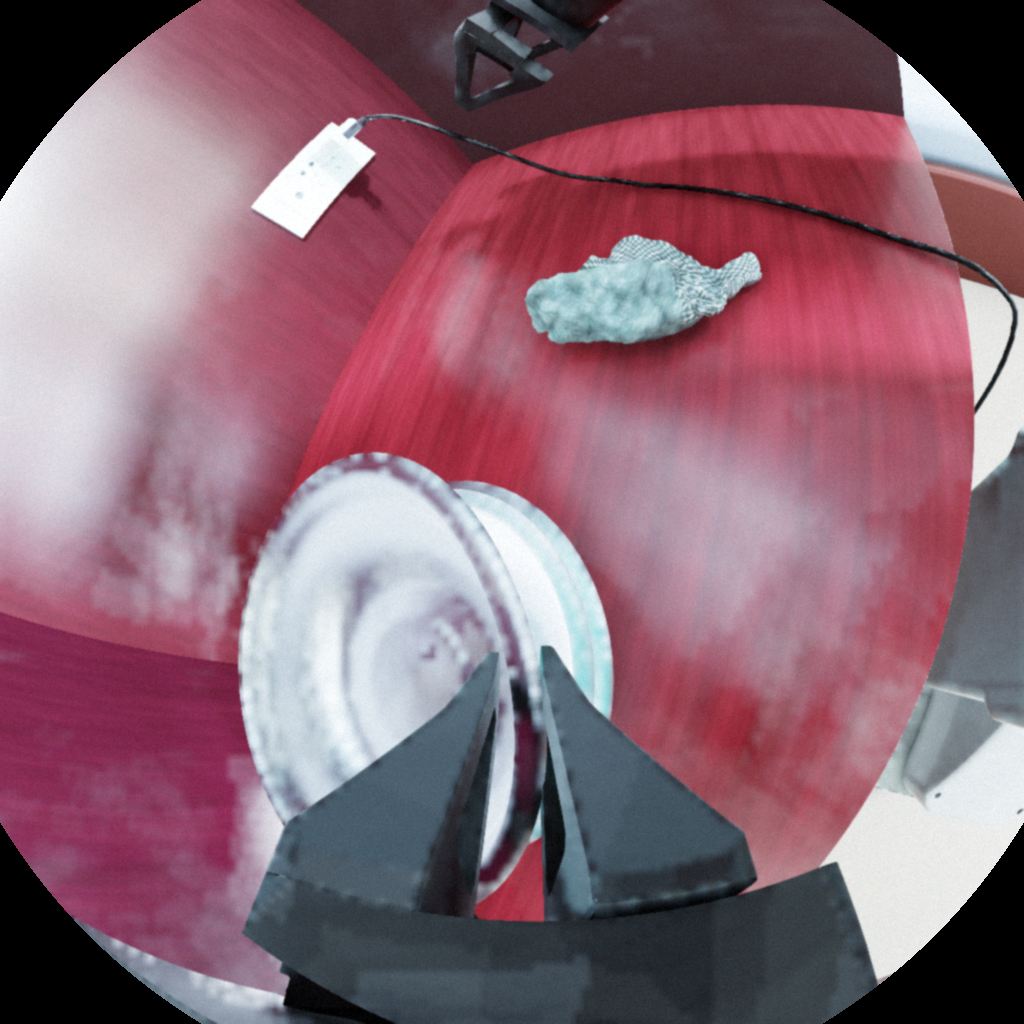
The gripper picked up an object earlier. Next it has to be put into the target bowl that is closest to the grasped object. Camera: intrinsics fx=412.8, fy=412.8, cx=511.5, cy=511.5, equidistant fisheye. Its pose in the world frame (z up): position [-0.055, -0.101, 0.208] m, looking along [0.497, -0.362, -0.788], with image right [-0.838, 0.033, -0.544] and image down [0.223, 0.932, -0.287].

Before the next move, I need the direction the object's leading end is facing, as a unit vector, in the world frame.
[0.01, -0.08, -1.00]
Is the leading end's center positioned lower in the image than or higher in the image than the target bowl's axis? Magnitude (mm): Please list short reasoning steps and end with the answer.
Leading end at (413,683), target bowl at (411,670)
Gap along the axis ≈ 7.8 mm
Pushed straight in, it lands at (426,683)
Its miss has a component of 13.2 px down in the image
Scale that way ≈ 2.13 px/mm
Offset = 13.2 / 2.13 = 6.2 mm
=> Lower, 6.2 mm
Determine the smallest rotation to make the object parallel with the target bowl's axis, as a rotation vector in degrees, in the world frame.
[4, 1, 0]
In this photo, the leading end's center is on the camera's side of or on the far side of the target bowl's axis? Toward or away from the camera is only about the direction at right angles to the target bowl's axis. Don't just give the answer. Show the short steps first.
Leading end at (413,683), target bowl at (411,670)
Gap along the axis ≈ 7.8 mm
Pushed straight in, it lands at (426,683)
Its miss has a component of 14.5 px towards the camera
Scale that way ≈ 1.52 px/mm
Offset = 14.5 / 1.52 = 9.5 mm
=> Camera's side
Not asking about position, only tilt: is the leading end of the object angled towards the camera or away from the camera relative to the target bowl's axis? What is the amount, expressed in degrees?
Away, 1°
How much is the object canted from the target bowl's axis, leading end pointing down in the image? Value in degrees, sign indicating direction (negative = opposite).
-4
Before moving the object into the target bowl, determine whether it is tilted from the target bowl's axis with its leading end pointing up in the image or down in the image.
Up
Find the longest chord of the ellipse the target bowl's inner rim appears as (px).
333 px
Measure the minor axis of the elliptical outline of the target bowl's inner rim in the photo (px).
249 px
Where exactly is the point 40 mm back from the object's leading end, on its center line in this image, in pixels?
(338,691)
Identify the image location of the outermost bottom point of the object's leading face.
(427,793)
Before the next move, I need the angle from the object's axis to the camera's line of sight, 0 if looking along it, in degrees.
46°
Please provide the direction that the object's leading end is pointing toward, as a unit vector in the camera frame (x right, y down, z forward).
[0.53, 0.22, 0.82]
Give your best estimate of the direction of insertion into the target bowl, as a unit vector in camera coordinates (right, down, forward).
[0.54, 0.29, 0.79]
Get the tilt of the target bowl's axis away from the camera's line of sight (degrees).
47°
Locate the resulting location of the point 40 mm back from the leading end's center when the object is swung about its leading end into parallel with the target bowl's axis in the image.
(337,682)
